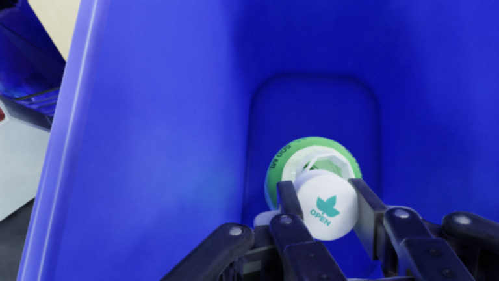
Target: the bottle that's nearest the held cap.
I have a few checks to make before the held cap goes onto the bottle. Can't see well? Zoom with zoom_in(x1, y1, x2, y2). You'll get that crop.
zoom_in(240, 110, 390, 260)
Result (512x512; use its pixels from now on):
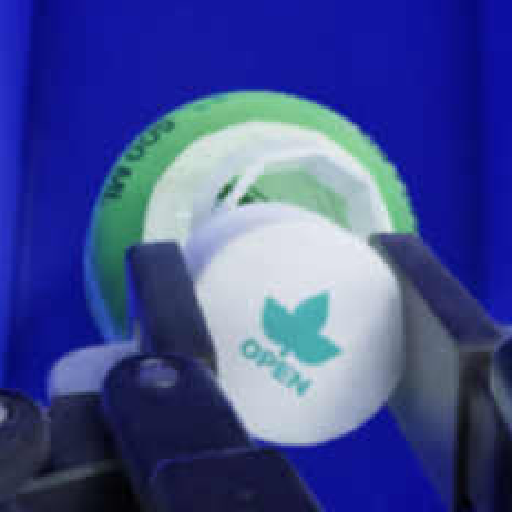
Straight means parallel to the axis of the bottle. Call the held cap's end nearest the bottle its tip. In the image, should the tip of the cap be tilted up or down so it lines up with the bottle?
down
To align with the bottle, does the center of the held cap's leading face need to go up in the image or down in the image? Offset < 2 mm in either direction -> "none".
up
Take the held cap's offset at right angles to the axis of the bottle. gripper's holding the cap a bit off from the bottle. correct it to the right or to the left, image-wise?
to the right
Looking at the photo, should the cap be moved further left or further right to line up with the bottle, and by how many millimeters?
Further right, 7.3 mm
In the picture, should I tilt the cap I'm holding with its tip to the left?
No
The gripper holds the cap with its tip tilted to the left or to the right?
The tip is tilted to the left.
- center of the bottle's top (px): [306, 222]
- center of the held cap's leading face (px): [266, 303]
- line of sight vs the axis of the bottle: 12 deg
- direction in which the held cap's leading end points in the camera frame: [0.01, -0.02, 1.00]
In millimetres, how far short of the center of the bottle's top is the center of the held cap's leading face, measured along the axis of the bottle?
Unclear when looking along the axis: probably 2 to 22 mm. A side view would settle it.
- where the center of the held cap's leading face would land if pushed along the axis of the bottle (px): [261, 303]
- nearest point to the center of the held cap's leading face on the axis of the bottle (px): [313, 219]
